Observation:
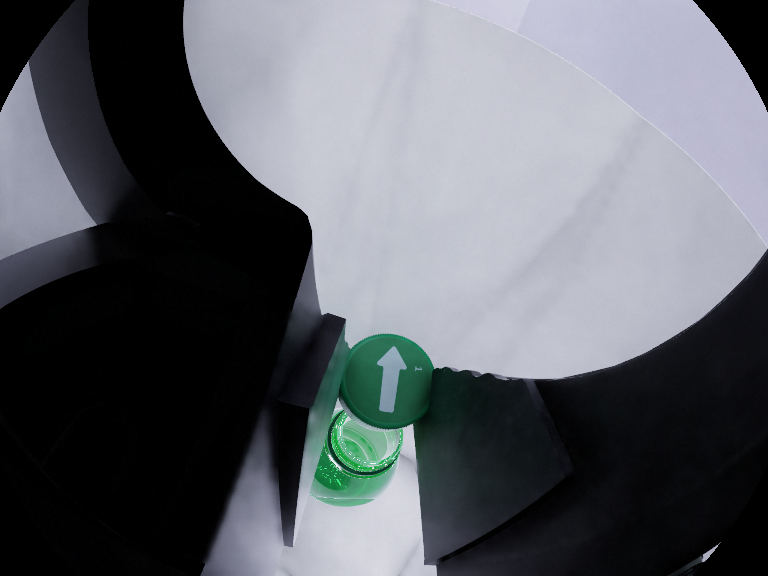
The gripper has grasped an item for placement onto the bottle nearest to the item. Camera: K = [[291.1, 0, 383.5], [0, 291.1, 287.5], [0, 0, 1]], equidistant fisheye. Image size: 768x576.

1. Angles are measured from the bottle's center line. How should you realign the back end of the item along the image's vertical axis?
Tilt it up

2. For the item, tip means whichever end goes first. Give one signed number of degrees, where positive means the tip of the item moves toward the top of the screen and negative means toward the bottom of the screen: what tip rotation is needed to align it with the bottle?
-12

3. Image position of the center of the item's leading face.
(382, 386)

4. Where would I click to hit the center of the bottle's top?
(371, 433)

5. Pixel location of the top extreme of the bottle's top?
(372, 402)

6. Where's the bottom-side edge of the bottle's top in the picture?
(371, 465)

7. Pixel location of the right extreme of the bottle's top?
(404, 434)

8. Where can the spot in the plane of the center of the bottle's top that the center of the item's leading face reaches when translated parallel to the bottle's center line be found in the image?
(370, 404)

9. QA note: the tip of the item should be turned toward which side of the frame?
Left

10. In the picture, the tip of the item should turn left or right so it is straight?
left

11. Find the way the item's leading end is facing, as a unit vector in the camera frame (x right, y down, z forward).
[-0.19, 0.49, 0.85]

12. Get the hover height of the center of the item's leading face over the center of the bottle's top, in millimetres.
18.8 mm

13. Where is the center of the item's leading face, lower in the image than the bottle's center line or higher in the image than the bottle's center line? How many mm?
higher, 11.5 mm

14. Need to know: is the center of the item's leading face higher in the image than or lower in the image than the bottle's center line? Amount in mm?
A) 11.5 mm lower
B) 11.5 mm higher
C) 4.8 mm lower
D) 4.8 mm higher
B

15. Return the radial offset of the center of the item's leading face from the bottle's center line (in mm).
11.5 mm
